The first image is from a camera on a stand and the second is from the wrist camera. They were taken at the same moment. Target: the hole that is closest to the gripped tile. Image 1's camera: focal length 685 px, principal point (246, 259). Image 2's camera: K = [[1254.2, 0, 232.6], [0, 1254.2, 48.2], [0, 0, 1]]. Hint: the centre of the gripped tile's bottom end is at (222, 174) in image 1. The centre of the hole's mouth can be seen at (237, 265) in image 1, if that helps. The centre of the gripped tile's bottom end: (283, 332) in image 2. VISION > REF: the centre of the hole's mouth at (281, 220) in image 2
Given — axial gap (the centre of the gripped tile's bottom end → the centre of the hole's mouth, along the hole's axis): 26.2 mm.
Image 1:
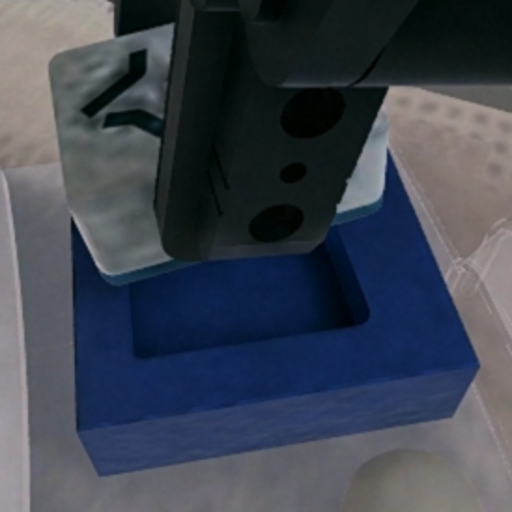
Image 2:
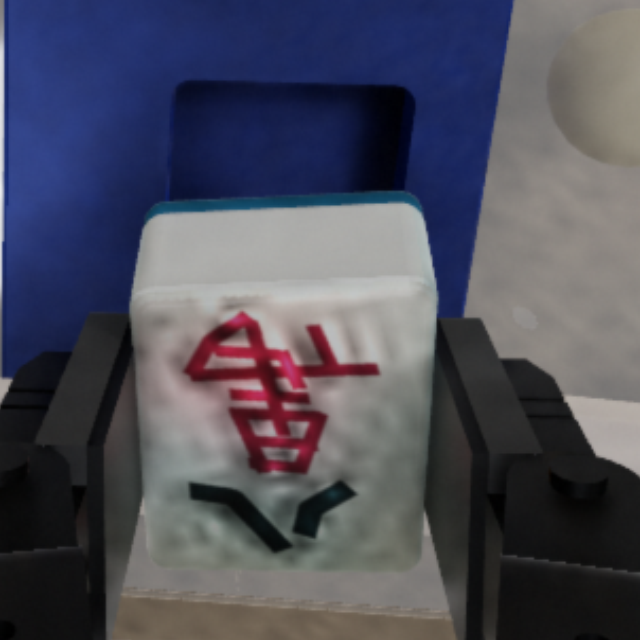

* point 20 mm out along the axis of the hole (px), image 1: (235, 197)
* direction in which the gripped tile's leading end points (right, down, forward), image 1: [0.11, 0.58, 0.81]
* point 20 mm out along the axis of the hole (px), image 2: (282, 292)
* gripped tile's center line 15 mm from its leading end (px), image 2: (283, 415)
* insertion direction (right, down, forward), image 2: [0.03, -0.35, 0.94]
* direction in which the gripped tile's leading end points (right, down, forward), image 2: [0.03, -0.45, 0.89]
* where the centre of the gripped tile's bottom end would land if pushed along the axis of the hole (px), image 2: (282, 233)
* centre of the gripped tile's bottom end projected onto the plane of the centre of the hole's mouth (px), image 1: (227, 268)
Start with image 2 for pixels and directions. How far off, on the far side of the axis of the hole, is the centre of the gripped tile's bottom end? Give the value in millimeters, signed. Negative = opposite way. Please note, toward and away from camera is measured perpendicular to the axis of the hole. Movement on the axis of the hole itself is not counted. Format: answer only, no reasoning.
2
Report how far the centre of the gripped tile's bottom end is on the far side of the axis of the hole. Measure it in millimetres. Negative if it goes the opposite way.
2
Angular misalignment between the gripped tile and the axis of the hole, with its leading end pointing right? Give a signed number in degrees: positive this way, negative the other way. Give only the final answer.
0
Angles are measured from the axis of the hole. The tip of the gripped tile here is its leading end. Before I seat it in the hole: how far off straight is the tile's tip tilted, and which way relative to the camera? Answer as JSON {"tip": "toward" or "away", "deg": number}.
{"tip": "toward", "deg": 6}
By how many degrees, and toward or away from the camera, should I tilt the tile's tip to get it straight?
6 degrees, away from the camera.
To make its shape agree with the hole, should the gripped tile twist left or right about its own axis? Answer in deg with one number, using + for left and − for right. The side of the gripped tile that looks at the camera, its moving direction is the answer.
-5
